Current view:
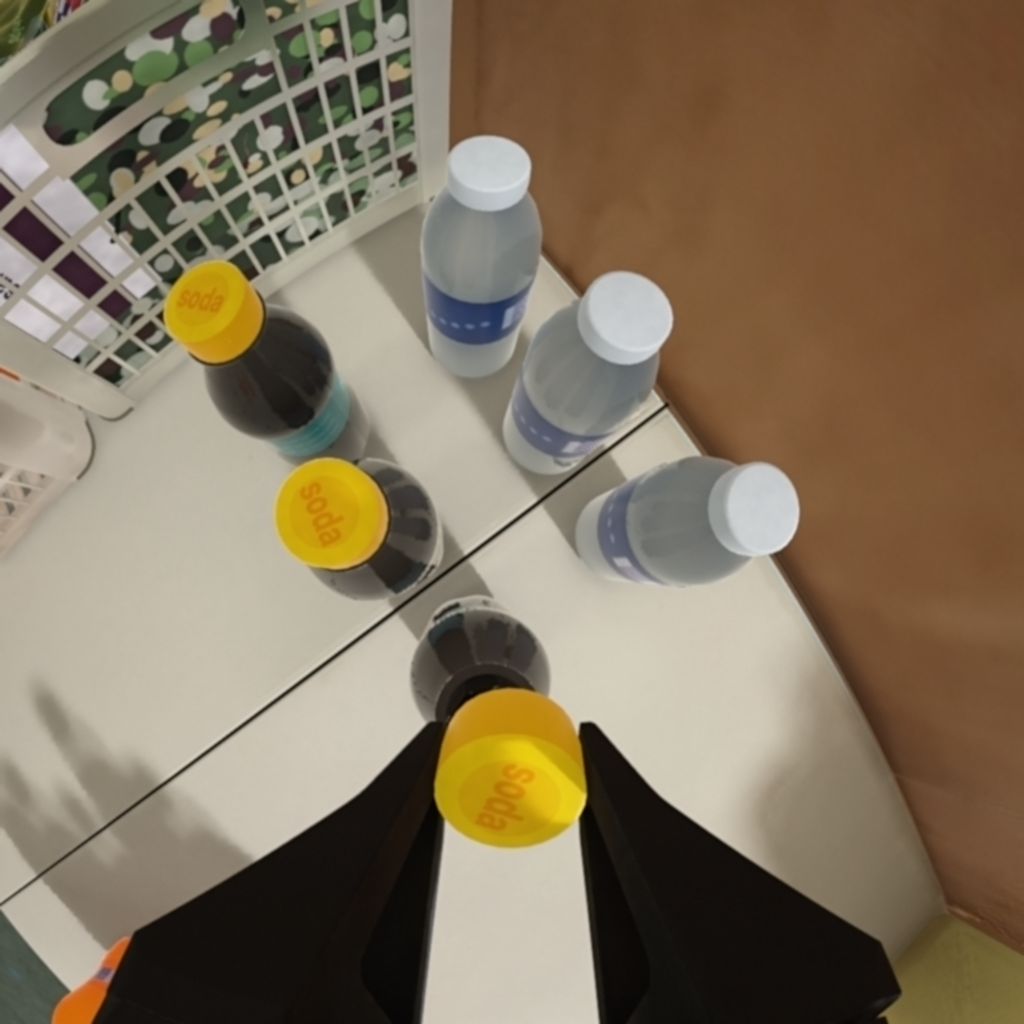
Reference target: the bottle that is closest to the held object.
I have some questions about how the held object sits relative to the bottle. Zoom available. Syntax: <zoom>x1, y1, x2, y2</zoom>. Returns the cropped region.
<zoom>390, 640, 620, 870</zoom>
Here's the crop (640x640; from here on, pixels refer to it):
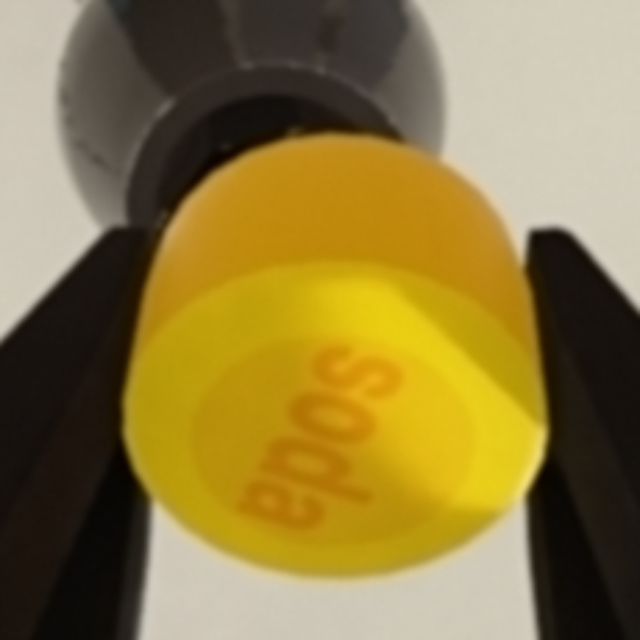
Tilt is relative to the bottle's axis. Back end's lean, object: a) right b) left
b
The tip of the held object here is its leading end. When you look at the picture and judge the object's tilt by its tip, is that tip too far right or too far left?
The tip is too far right.
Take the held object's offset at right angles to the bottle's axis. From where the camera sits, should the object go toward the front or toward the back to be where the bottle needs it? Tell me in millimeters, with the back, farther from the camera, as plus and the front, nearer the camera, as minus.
+3 mm
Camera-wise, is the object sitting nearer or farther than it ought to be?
nearer
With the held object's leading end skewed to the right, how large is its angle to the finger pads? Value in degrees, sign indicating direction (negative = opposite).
0.0
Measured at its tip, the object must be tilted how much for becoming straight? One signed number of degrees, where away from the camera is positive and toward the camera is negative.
+11.5°
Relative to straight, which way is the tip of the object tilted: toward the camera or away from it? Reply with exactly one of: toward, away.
toward
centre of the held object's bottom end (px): [338, 293]
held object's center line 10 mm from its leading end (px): [336, 368]
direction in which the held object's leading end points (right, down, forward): [0.01, -0.13, 0.99]
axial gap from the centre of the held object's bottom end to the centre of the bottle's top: 24 mm
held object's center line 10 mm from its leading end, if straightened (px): [353, 340]
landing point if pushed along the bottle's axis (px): [311, 207]
